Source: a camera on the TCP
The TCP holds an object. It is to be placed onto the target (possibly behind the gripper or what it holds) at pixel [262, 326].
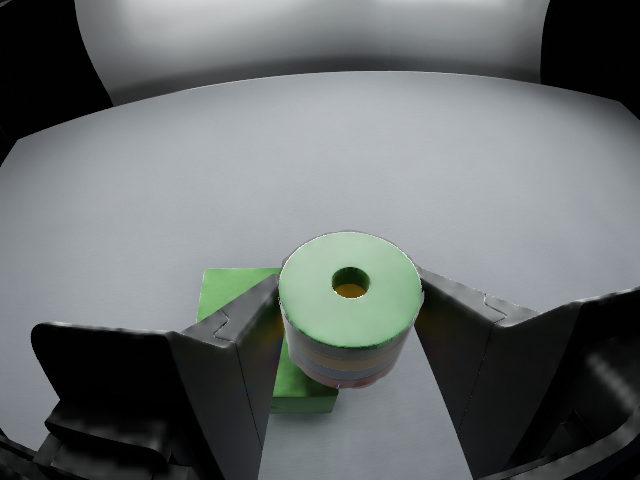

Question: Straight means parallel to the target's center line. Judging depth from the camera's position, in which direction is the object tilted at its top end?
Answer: Away from the camera's position

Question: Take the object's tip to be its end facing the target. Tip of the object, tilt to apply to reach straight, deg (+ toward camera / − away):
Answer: -7°

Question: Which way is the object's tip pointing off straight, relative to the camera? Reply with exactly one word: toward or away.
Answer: toward

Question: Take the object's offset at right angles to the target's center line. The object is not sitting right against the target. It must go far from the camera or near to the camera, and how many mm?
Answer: Far from the camera, by 13 mm.

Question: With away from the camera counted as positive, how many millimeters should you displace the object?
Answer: 13 mm

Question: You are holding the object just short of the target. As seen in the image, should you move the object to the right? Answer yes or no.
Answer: No

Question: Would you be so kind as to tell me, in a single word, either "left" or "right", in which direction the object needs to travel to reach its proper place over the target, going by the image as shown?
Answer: left

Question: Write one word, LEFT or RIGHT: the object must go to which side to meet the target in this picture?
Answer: LEFT
